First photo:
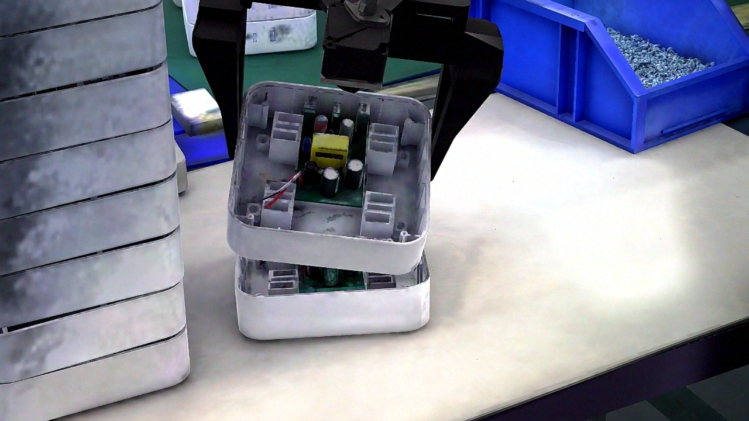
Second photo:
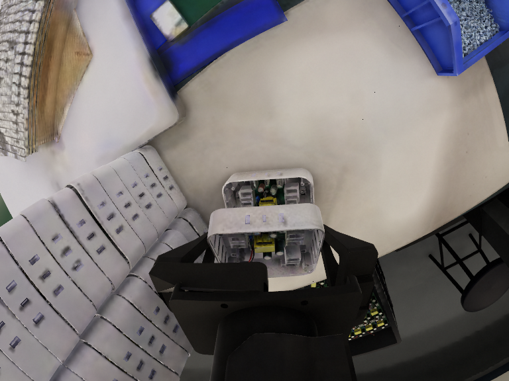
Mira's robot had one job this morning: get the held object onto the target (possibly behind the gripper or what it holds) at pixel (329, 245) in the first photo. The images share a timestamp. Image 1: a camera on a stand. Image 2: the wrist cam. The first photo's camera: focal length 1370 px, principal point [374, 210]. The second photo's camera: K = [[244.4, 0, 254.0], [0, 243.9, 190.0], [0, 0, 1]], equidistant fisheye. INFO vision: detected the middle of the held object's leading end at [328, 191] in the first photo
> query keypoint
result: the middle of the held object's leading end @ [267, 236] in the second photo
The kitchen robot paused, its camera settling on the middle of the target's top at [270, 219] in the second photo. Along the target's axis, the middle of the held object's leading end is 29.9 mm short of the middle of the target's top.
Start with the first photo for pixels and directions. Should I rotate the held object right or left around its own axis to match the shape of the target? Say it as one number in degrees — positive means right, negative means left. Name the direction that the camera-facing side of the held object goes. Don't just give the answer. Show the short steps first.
Across its leading end, its midline runs from [234, 180] to [422, 202]
Matched to the target, that would run from [233, 187] to [422, 195]
So it's rolled about 6° left
So: 6

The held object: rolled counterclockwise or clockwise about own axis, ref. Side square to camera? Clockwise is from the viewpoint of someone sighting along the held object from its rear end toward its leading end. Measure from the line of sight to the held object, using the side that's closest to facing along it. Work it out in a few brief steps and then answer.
Across its leading end, its midline runs from [234, 180] to [422, 202]
Square to the camera, that would run from [234, 177] to [422, 205]
So it's rolled about 3° counterclockwise
So: Counterclockwise

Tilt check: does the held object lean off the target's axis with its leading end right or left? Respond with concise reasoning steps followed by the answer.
Leading end at [328, 191]
20 mm back along its center line: [332, 165]
If it were straight, that would be at [327, 154]
The difference has a component of 5.2 px right
At about 2.08 px/mm, that's 5.2 / 2.08 = 2.5 mm
Its rear end leans asin(2.5 / 20) = 7° that way, so its leading end points left
So: Left

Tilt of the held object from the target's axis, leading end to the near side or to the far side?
Far side
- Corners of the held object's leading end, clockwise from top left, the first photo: [244, 111], [424, 132], [420, 278], [223, 257]
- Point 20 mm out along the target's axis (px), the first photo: [327, 209]
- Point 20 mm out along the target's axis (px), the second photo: [267, 230]
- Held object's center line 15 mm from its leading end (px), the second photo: [267, 249]
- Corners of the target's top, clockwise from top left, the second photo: [219, 181], [313, 174], [316, 253], [236, 254]
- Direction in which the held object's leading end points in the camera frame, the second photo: [0.00, -0.74, 0.67]
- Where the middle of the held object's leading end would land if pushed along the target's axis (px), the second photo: [271, 219]
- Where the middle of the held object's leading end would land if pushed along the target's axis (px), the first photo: [331, 244]
